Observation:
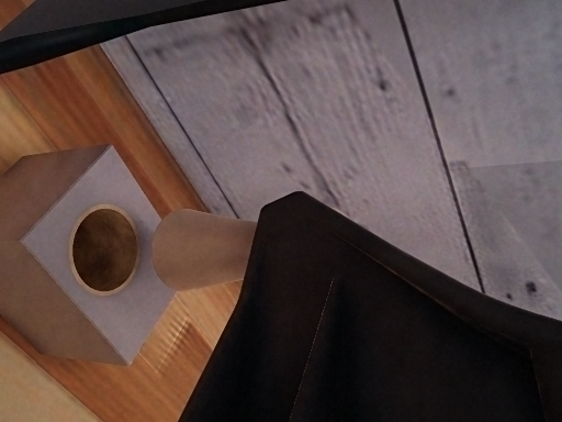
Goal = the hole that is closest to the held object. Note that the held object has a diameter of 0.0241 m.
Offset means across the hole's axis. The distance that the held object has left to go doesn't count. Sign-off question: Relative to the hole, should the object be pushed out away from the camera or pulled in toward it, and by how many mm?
In toward the camera, 8.4 mm
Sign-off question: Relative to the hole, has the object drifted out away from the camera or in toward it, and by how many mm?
Out away from the camera, 8.4 mm
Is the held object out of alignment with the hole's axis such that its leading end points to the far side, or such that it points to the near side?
far side
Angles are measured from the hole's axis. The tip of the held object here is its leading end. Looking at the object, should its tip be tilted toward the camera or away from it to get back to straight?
toward
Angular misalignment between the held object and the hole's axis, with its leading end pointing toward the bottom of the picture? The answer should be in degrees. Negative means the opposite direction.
0.1
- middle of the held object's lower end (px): (184, 250)
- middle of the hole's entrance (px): (106, 249)
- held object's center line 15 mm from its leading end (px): (219, 249)
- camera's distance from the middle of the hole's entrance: 18.2 cm
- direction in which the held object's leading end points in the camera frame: [-0.75, 0.05, 0.66]
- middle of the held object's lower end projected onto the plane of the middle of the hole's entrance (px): (127, 250)
